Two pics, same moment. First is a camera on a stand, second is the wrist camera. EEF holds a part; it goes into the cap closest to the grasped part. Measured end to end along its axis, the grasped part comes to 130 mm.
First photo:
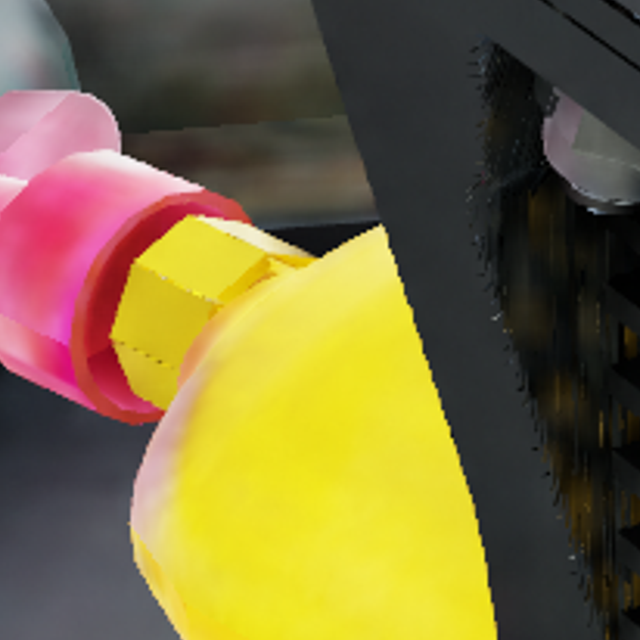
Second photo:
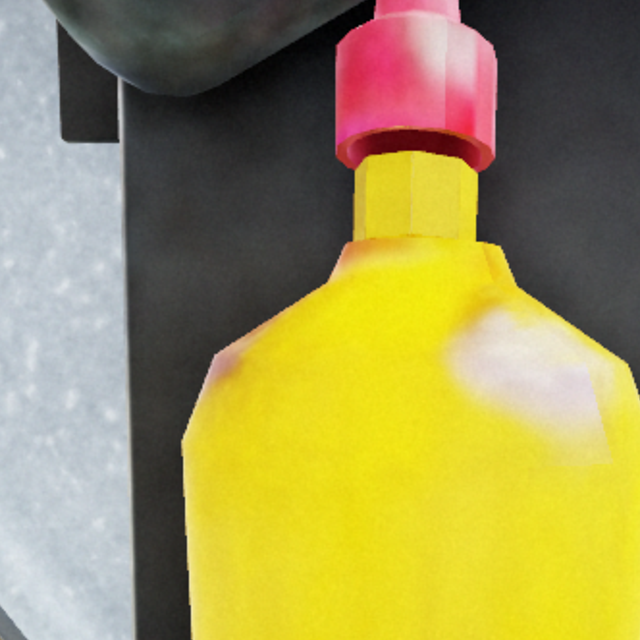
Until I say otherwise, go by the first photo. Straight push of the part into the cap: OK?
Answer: Yes. It's lined up and straight, so guide it straight in.
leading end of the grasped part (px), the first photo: (188, 308)
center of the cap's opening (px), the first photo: (166, 307)
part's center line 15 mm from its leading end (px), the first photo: (322, 373)
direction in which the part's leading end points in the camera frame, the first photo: [-0.63, -0.35, 0.69]
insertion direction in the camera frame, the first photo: [-0.63, -0.35, 0.70]
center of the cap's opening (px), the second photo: (414, 156)
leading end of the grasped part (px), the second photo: (416, 172)
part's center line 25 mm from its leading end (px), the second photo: (411, 375)
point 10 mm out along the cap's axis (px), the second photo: (411, 238)
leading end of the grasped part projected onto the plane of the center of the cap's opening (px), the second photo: (416, 154)
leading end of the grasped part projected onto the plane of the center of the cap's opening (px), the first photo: (169, 299)
